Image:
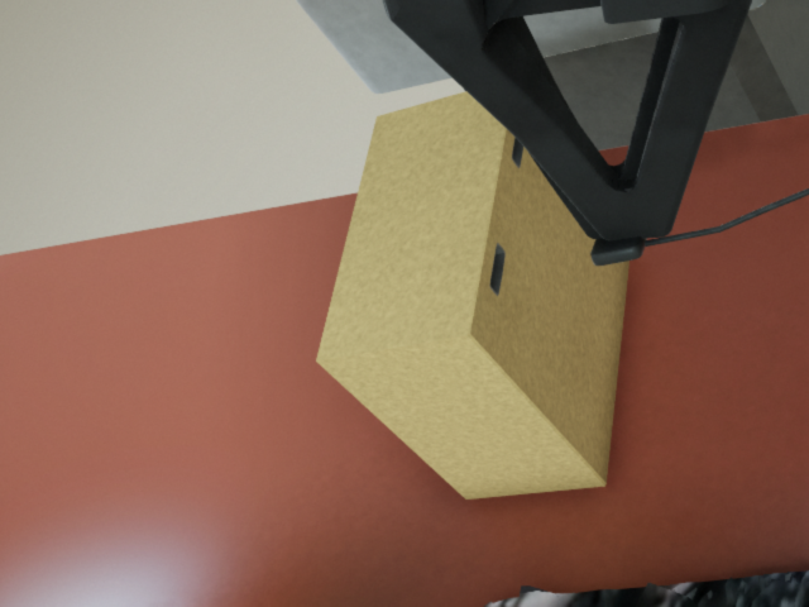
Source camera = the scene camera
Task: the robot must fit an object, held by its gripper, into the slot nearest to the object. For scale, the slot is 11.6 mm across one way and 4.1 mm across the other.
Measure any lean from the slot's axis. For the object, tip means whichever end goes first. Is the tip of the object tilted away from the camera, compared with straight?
No

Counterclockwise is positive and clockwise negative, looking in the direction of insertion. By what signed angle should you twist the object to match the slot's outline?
+22°

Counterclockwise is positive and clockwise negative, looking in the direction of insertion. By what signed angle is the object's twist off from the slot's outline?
-22°

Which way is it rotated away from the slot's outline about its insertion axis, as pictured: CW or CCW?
CW
